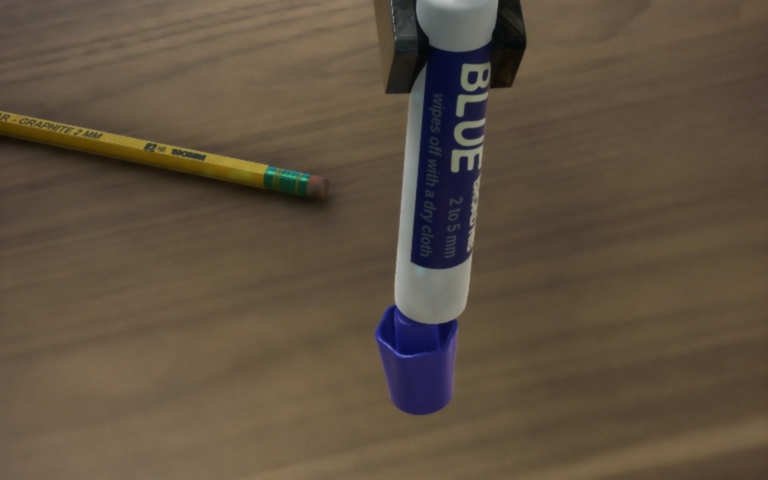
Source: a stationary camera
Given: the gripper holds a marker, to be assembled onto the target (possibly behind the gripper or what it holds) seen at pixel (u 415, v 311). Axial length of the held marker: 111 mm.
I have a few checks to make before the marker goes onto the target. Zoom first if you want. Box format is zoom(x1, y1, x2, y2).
zoom(380, 170, 590, 380)
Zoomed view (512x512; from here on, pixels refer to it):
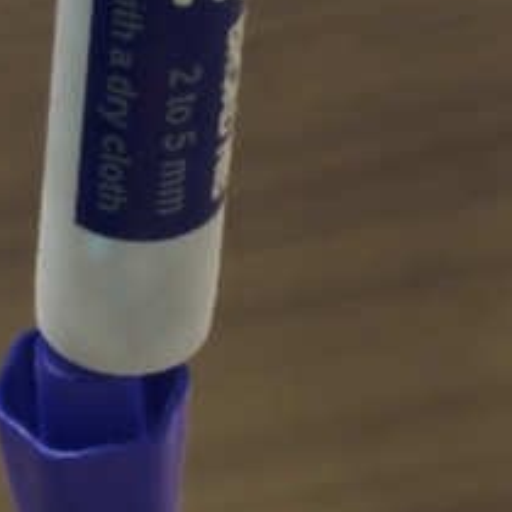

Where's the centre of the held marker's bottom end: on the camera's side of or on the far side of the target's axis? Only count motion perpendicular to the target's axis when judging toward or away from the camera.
Far side

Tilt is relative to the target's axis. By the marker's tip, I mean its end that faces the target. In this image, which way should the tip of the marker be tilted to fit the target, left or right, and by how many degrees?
Right, 6.7 degrees

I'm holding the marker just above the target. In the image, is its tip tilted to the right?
No

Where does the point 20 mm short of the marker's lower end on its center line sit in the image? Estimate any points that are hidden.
(136, 161)

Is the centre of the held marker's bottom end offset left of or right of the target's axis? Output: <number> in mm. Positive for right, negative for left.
3.8

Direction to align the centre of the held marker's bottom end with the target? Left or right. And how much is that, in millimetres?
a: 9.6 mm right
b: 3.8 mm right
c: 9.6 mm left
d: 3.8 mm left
d

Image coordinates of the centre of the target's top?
(85, 344)

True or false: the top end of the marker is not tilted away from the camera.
False

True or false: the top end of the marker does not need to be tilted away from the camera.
True

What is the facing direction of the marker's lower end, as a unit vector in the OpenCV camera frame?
[-0.05, 0.75, 0.66]

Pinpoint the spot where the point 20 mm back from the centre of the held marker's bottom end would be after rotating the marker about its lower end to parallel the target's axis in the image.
(112, 170)

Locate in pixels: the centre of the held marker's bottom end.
(123, 316)

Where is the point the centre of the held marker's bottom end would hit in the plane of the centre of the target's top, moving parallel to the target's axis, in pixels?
(124, 332)
